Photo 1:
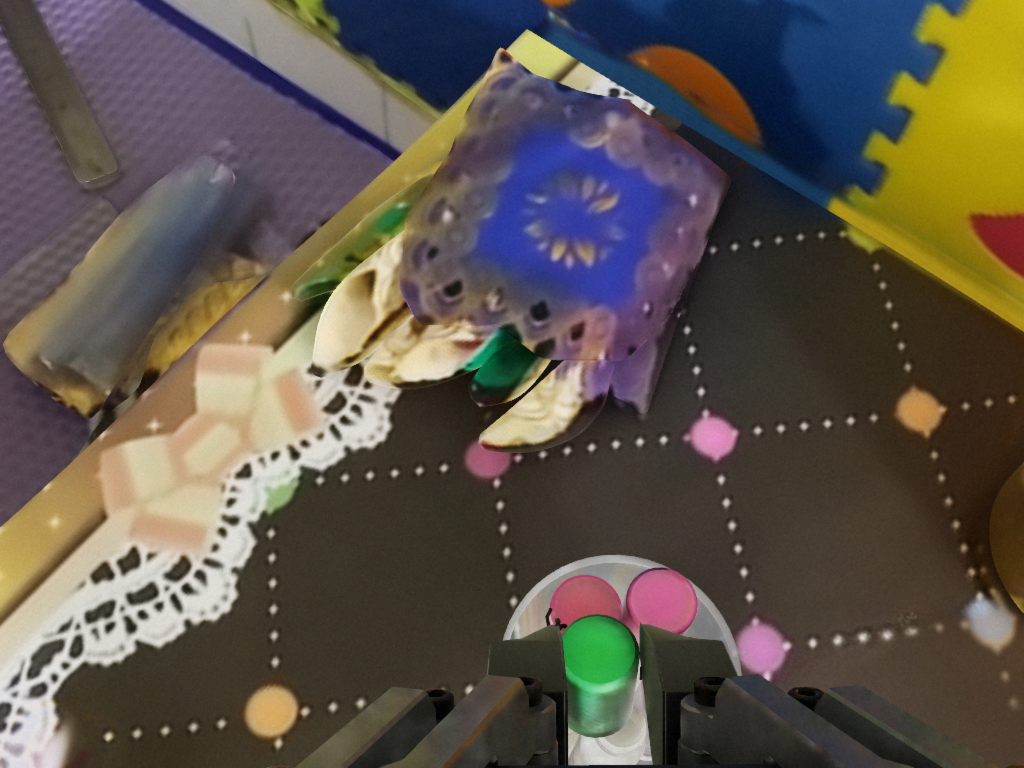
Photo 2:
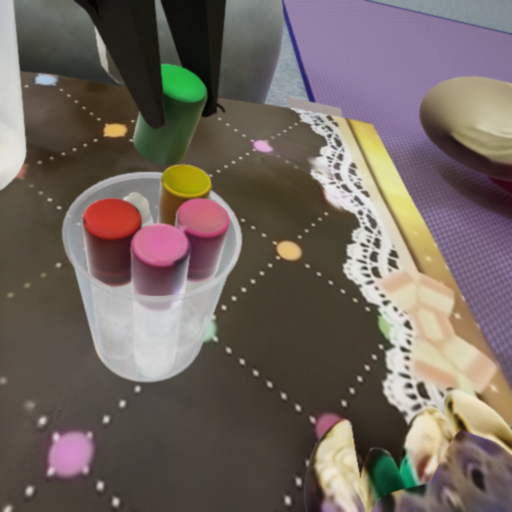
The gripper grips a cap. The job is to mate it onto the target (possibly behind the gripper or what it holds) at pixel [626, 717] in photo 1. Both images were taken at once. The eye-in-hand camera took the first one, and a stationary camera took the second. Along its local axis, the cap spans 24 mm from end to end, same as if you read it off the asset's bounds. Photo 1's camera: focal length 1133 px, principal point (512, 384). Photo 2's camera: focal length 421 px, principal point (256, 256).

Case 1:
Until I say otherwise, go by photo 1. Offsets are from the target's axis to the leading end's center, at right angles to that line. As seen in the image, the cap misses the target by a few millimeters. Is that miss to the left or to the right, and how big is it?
To the left, 8.9 mm

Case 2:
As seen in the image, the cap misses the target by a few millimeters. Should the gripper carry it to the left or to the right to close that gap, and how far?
To the right, 8.9 mm

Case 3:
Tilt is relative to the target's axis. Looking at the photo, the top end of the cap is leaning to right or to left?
left

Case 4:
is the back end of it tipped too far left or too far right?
left

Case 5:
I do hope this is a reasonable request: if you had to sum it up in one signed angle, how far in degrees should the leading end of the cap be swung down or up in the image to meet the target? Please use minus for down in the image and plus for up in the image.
+12°

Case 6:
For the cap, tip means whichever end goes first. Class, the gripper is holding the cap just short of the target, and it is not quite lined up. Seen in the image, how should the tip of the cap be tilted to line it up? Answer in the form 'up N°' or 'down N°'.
up 12°
